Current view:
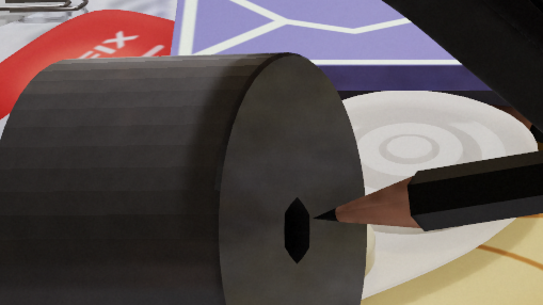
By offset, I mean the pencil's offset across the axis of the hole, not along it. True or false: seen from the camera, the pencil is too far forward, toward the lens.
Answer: True

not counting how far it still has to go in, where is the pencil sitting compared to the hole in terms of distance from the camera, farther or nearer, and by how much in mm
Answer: nearer, 1.0 mm

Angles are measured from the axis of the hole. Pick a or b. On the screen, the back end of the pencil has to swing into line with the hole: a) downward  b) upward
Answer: a

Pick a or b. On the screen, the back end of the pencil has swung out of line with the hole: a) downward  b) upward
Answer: b

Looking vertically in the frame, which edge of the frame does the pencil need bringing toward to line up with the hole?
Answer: The bottom edge

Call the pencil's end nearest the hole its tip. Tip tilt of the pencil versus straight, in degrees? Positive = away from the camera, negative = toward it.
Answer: +4°

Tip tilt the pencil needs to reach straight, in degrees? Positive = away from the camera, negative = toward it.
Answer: -4°

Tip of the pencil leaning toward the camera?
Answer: No
